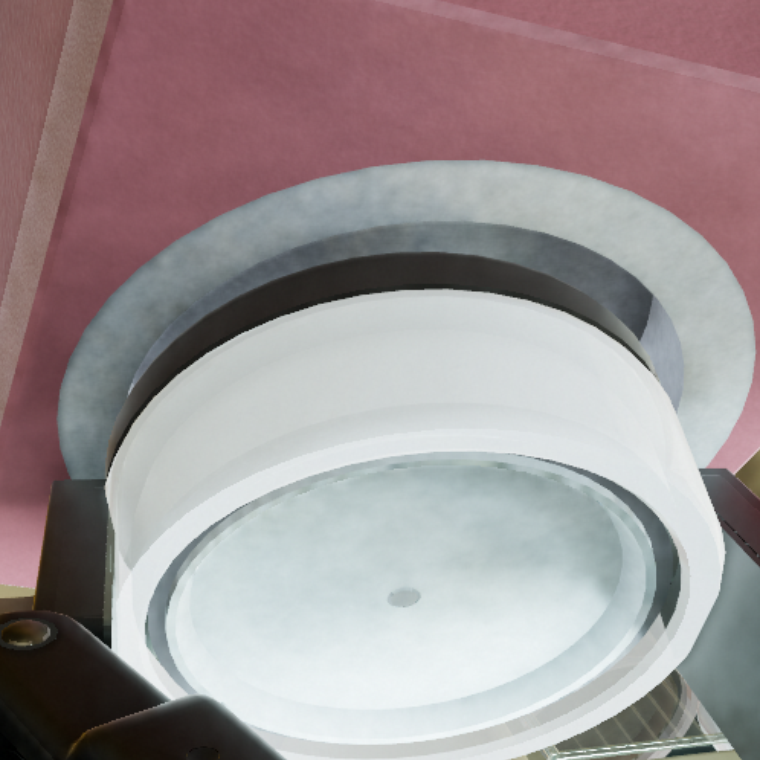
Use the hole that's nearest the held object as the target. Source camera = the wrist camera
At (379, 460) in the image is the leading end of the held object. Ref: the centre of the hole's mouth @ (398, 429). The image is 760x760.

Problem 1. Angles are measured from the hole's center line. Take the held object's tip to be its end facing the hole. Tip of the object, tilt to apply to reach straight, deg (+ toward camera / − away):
4°
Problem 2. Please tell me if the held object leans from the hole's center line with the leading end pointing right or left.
Left
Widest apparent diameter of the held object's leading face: 557 px
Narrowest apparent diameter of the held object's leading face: 363 px
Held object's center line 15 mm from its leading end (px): (395, 552)
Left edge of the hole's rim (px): (130, 469)
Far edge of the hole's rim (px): (418, 574)
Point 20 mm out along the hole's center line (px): (418, 555)
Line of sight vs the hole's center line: 52°
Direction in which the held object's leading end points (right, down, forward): [-0.03, -0.74, 0.67]
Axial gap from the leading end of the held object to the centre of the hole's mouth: 5 mm
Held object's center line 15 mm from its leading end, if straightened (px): (393, 557)
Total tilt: 4°
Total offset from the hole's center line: 3 mm
